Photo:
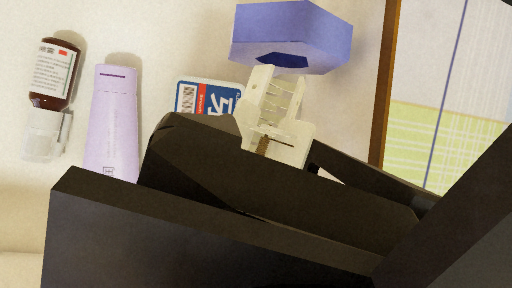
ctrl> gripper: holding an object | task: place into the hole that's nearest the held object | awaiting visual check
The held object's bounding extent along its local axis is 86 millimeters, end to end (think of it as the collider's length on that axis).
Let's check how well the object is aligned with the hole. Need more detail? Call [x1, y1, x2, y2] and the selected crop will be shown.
[200, 0, 400, 200]
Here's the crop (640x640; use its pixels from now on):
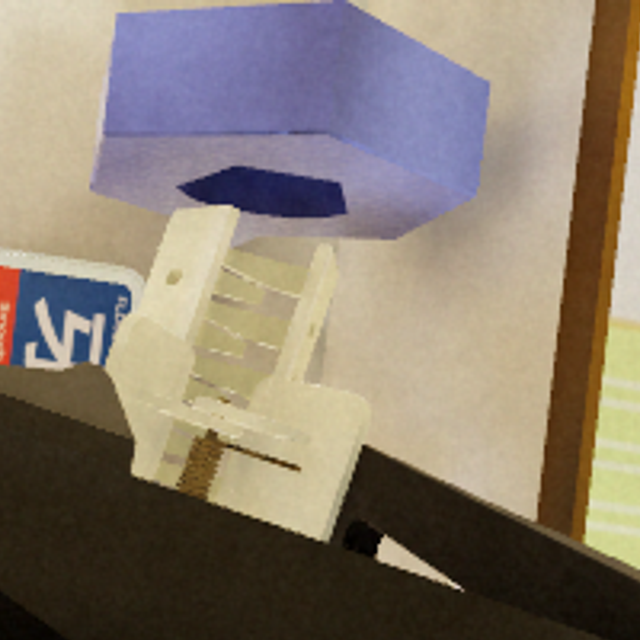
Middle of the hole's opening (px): [268, 194]
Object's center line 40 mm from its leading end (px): [189, 445]
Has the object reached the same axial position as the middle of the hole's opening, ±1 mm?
No
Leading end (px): [263, 237]
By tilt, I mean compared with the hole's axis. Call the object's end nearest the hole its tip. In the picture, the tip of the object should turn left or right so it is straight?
left
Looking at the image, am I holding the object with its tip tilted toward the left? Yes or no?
No
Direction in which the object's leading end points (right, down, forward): [0.33, -0.94, 0.00]
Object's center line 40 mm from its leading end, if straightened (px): [236, 456]
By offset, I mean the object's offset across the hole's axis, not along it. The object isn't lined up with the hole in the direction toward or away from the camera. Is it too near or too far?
Too near
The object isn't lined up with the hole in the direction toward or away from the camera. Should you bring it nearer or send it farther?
Farther
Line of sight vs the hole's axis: 75°
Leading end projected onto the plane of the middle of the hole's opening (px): [270, 174]
